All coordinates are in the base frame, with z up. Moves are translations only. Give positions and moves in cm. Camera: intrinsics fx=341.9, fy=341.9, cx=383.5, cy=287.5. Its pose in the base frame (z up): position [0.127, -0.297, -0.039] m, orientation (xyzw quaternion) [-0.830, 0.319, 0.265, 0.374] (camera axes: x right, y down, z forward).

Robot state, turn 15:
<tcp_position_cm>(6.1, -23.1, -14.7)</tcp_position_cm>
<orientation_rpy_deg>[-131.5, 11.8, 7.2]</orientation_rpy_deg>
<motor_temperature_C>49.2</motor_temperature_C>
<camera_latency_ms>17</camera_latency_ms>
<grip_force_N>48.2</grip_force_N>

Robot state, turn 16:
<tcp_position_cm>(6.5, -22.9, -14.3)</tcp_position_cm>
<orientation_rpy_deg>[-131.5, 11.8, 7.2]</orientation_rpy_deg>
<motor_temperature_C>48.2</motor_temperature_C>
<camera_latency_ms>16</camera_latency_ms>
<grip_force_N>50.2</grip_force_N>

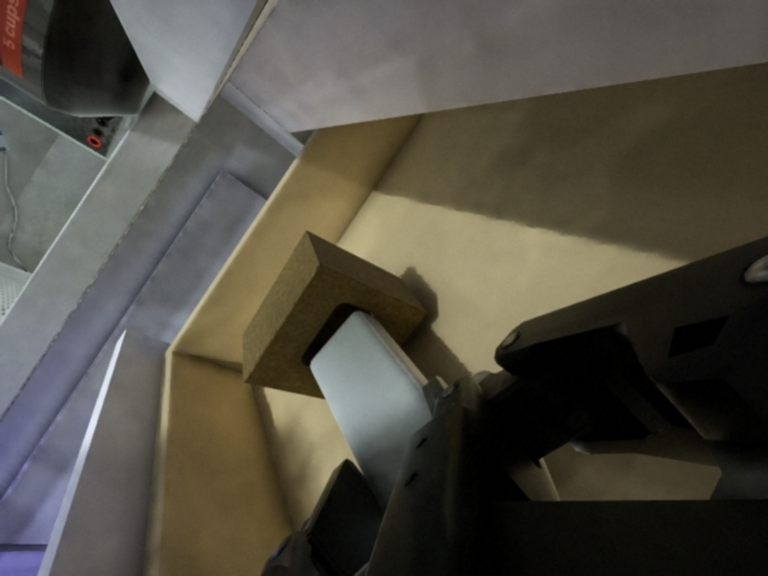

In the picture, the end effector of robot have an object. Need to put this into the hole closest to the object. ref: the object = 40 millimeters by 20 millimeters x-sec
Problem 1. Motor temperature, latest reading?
48.2 C
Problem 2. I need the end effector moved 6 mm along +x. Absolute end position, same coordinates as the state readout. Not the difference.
(7.1, -22.9, -14.3)
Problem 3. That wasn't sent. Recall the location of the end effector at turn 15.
(6.1, -23.1, -14.7)
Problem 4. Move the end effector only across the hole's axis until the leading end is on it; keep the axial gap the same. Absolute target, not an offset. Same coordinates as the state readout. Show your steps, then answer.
Now at (6.5, -22.9, -14.3)
Move by (-0.2, 0.0, 0.1)
x: 6.5 - 0.2 = 6.3
y: -22.9 + 0.0 = -22.9
z: -14.3 + 0.1 = -14.2
Final answer: (6.3, -22.9, -14.2)
